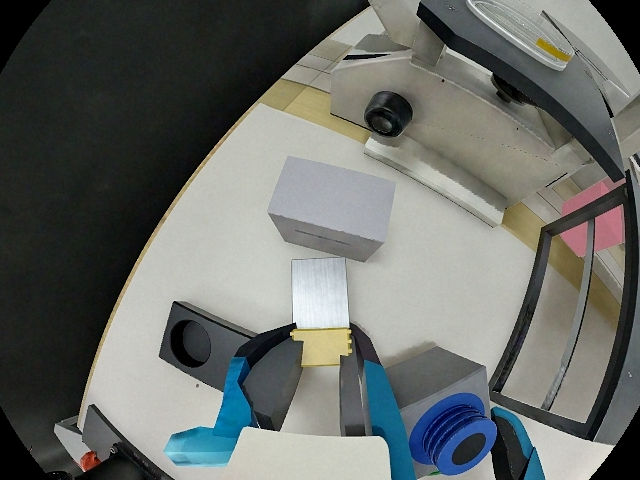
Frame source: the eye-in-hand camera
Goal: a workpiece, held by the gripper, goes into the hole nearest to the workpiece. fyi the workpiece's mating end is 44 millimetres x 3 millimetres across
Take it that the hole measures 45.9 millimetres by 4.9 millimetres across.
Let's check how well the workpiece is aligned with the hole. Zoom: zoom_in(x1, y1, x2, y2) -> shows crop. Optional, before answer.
zoom_in(240, 210, 440, 410)
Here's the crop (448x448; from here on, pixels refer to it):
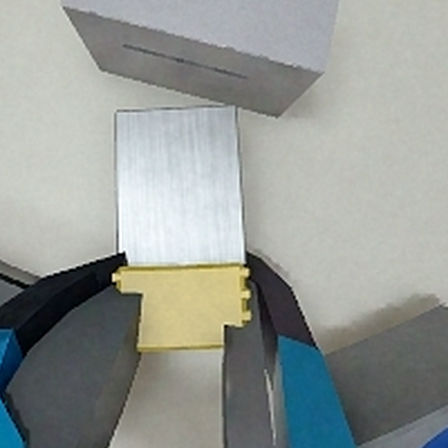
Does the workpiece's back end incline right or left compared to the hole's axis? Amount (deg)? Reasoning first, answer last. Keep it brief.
Leading end at (175, 108)
50 mm back along its center line: (181, 248)
If it were straight, that would be at (137, 242)
The difference has a component of 42.3 px right
At about 2.88 px/mm, that's 42.3 / 2.88 = 14.7 mm
Its back end leans asin(14.7 / 50) = 17° that way, so its leading end points left
Answer: right, 17 deg
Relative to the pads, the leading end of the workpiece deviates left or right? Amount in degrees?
left, 2 deg
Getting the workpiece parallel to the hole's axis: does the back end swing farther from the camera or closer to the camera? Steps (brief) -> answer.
If it were straight, the workpiece would be seen about 81° from end-on
It's seen about 74° from end-on
Its back end leans 81 - 74 = 7° closer to the camera, so its leading end points farther from the camera
Answer: farther
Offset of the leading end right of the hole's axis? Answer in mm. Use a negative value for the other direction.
1.2
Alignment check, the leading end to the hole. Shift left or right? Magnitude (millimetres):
left, 1.2 mm
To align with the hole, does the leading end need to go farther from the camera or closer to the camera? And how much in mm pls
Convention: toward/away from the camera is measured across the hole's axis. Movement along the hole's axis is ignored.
Can't tell exactly from this view: probably between 23.0 mm closer and 10.0 mm closer. A closer look or another angle would help.
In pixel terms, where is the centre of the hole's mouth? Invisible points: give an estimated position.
(185, 61)
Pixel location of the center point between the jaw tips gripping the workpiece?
(183, 332)
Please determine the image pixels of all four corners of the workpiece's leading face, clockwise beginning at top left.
(116, 110), (234, 103), (234, 106), (118, 112)
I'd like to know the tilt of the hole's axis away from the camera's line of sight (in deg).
76 deg
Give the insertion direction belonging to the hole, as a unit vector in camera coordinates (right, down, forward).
[0.26, -0.94, 0.24]
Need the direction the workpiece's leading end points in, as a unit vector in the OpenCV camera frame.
[-0.04, -0.94, 0.35]
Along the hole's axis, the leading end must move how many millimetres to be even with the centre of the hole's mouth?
14.5 mm
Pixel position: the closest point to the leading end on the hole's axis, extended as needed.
(174, 101)
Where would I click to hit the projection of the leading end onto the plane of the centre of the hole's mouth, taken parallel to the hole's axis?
(186, 70)
